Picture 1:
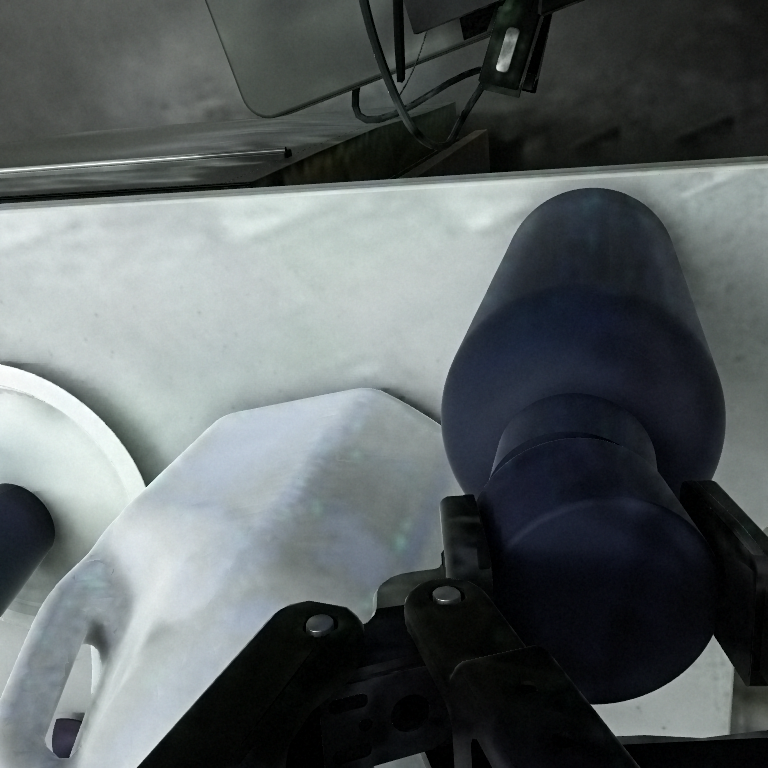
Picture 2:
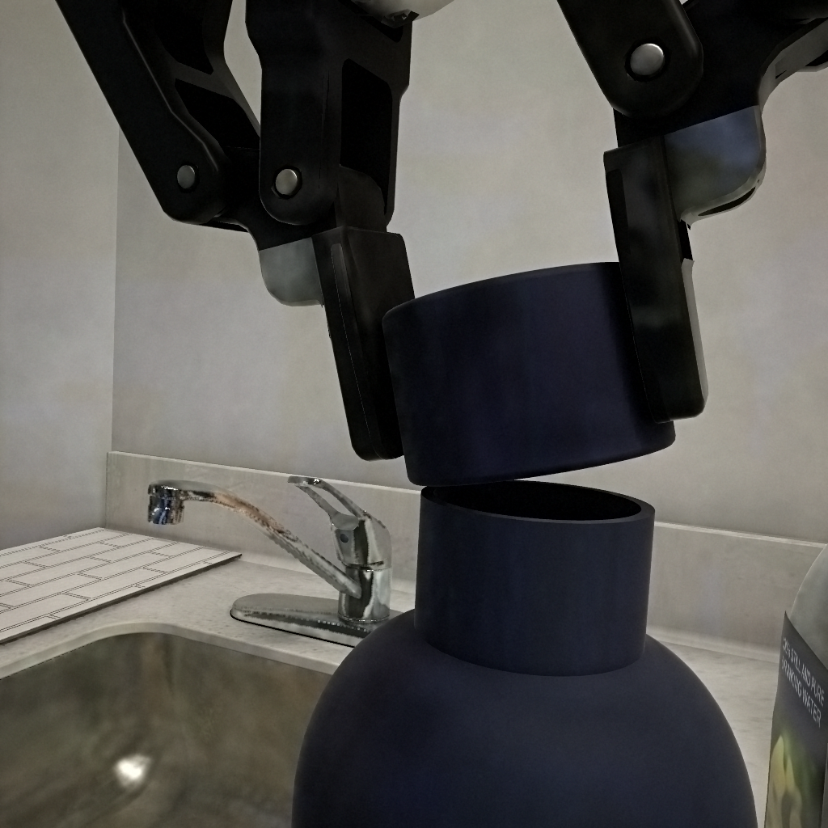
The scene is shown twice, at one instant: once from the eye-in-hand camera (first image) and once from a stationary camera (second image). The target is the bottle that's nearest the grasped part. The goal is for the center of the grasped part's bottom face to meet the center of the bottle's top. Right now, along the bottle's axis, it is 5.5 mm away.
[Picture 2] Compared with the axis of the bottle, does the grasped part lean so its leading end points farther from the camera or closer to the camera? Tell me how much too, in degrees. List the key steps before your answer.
If it were straight, the grasped part would be seen about 83° from end-on
It's seen about 85° from end-on
Its back end leans 85 - 83 = 2° farther from the camera, so its leading end points closer to the camera
Final answer: Closer, 2°
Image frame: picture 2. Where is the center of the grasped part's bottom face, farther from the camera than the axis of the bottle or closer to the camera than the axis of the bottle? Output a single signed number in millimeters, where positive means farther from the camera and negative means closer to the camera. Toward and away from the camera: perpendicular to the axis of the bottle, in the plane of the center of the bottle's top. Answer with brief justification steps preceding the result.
Picture 2: leading end at (539, 462), bottle at (535, 498)
Picture 1: leading end at (571, 531), bottle at (571, 510)
Let g be the gap along the axis, d the offset away from picture 2's camera, and s the offset to the right in picture 2
s ≈ 0.2 mm
In picture 2 it looks 5.7 mm out along the axis: 0.99 g + 0.17 d = 5.7
In picture 1 it looks 4.2 mm out along the axis: 0.49 g + 0.82 d + 0.28 s = 4.2
Solving: g = 5.4 mm, d = 1.8 mm
Final answer: 1.8
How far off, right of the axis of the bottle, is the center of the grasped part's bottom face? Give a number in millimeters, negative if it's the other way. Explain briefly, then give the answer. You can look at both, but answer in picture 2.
Leading end at (539, 462), bottle at (535, 498)
Gap along the axis ≈ 5.5 mm
Pushed straight on, it lands at (536, 496)
Its miss has a component of 1.5 px right
Scale that way ≈ 6.35 px/mm
Offset = 1.5 / 6.35 = 0.2 mm
Final answer: 0.2
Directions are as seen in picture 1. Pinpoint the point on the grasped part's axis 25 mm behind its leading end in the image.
(599, 600)
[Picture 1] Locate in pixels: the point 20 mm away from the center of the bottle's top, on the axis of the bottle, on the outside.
(567, 562)
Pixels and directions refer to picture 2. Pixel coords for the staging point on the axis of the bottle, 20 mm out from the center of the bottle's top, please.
(543, 372)
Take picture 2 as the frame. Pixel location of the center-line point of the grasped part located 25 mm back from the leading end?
(513, 308)
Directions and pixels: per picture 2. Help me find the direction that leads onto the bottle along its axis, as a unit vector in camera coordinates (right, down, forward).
[-0.05, 1.00, 0.07]
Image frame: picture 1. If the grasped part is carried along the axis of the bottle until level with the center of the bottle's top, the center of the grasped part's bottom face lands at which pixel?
(572, 517)
